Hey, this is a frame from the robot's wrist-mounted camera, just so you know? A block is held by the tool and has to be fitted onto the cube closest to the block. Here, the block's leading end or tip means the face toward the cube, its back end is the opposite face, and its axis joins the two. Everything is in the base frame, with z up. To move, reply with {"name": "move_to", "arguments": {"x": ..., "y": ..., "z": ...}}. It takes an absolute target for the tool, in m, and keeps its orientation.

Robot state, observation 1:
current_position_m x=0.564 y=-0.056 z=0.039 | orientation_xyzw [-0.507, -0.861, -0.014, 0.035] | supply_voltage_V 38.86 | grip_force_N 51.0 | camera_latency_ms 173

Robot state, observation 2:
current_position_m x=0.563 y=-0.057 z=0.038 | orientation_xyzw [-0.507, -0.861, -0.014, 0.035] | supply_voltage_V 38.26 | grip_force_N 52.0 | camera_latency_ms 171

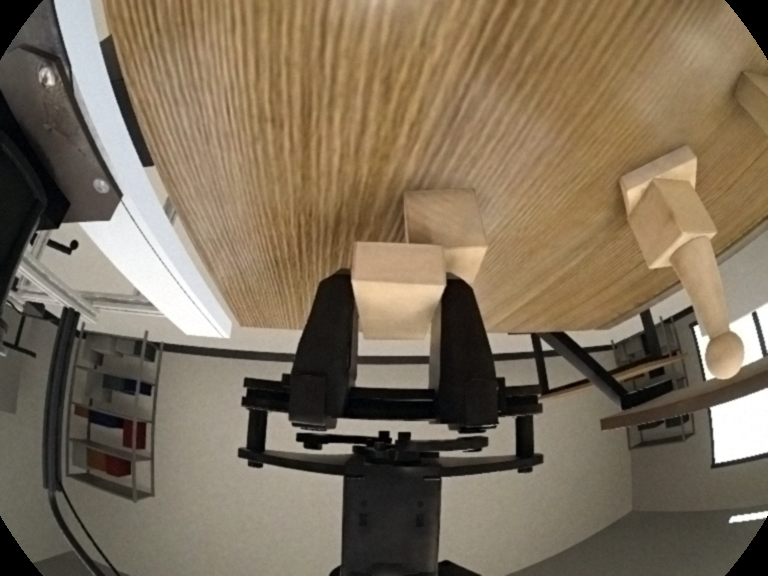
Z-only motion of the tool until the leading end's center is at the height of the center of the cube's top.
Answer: {"name": "move_to", "arguments": {"x": 0.563, "y": -0.057, "z": 0.034}}

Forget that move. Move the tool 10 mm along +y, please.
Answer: {"name": "move_to", "arguments": {"x": 0.563, "y": -0.047, "z": 0.038}}
